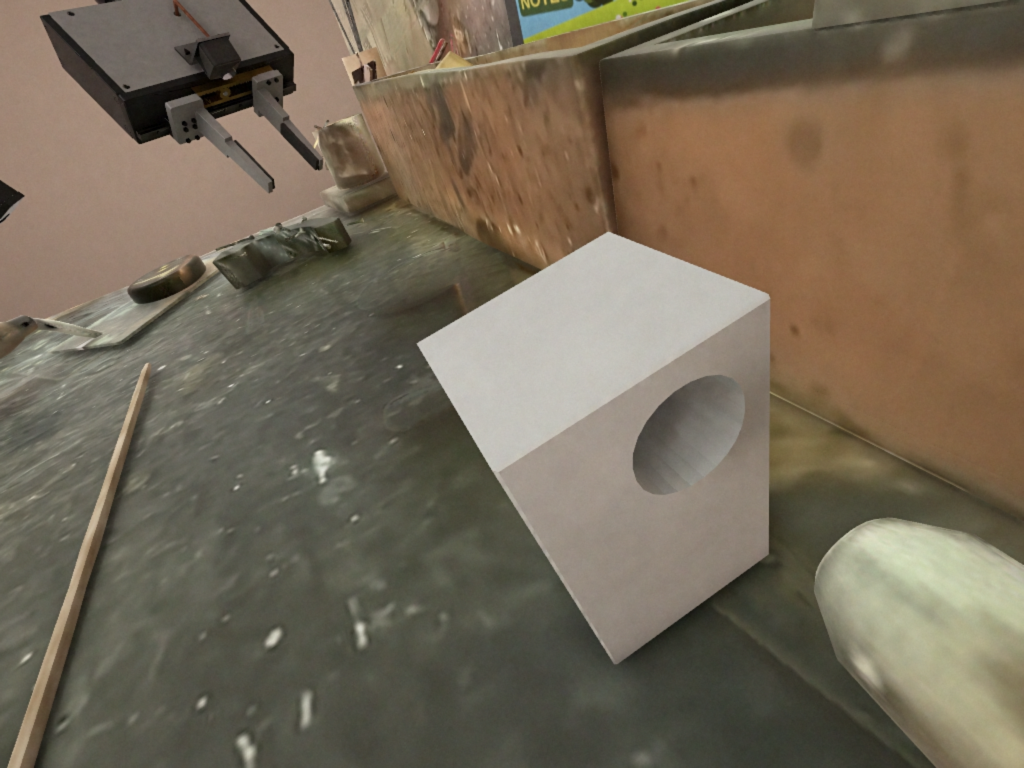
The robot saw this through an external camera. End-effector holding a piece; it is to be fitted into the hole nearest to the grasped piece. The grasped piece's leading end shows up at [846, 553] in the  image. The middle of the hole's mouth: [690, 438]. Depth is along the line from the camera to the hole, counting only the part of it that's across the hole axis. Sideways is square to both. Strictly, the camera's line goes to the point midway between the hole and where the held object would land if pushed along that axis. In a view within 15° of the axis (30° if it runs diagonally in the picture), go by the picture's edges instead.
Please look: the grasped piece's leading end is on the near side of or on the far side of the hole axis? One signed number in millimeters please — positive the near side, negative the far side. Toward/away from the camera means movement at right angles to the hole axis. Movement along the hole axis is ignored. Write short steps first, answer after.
Leading end at [846, 553], hole at [690, 438]
Gap along the axis ≈ 26.0 mm
Pushed straight in, it lands at [686, 426]
Its miss has a component of 11.6 px to the near side
Scale that way ≈ 3.49 px/mm
Offset = 11.6 / 3.49 = 3.3 mm
Answer: 3.3
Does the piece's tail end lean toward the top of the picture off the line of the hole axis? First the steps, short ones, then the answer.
Leading end at [846, 553]
10 mm back along its center line: [945, 634]
If it were straight, that would be at [947, 632]
The difference has a component of 2.8 px toward the bottom of the picture
At about 10.6 px/mm, that's 2.8 / 10.6 = 0.3 mm
Its tail end leans asin(0.3 / 10) = 2° that way, so its leading end points toward the top of the picture
Answer: No
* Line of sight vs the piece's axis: 77 degrees
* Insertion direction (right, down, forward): [-0.41, -0.48, 0.78]
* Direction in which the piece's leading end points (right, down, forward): [-0.39, -0.50, 0.77]
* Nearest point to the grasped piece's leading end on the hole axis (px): [846, 564]
